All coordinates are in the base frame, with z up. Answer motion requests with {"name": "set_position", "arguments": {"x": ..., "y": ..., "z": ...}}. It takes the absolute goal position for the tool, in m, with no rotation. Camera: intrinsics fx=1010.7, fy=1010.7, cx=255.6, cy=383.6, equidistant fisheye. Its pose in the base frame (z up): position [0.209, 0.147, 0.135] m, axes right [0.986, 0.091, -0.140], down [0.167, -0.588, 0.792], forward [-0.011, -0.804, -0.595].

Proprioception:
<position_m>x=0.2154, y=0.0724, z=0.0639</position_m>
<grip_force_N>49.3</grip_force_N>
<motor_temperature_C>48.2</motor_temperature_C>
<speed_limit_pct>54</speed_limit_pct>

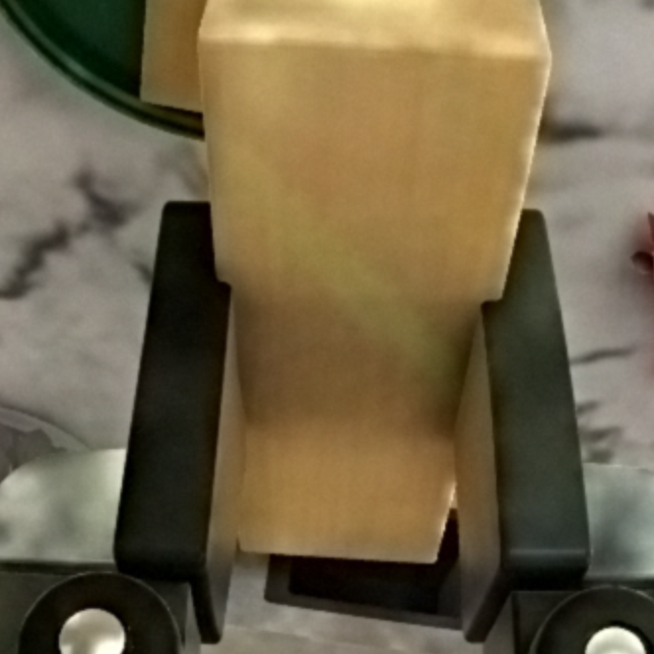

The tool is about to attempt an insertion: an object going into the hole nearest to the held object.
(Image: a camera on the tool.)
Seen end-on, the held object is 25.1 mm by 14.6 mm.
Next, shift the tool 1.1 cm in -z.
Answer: {"name": "set_position", "arguments": {"x": 0.2154, "y": 0.0724, "z": 0.0529}}

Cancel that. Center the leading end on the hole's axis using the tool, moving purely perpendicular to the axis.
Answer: {"name": "set_position", "arguments": {"x": 0.2235, "y": 0.0724, "z": 0.0646}}
